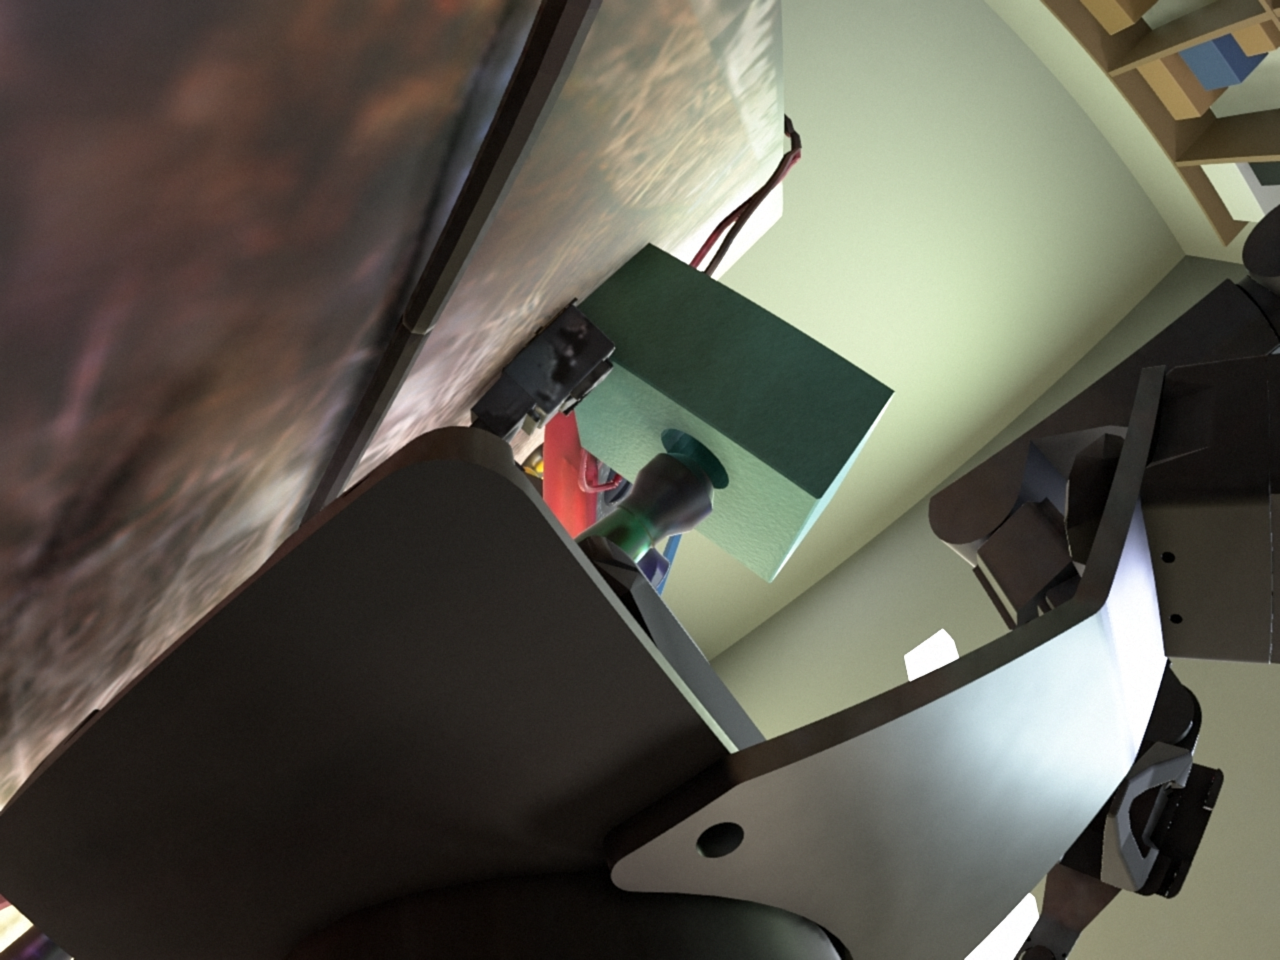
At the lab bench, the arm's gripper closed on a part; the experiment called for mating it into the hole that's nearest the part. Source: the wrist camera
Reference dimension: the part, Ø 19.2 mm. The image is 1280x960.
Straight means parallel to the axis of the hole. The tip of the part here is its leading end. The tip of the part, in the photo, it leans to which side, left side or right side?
right
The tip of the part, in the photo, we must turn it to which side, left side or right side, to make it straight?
left
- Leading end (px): [694, 475]
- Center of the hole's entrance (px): [694, 459]
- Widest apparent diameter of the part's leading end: 65 px
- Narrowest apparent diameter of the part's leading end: 24 px
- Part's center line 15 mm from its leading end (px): [649, 514]
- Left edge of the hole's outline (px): [661, 431]
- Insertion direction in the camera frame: [0.63, -0.71, 0.32]
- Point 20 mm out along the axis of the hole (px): [643, 519]
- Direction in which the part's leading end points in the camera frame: [0.73, -0.61, 0.31]
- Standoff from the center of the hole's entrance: 3 mm
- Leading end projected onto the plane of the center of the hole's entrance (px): [702, 466]
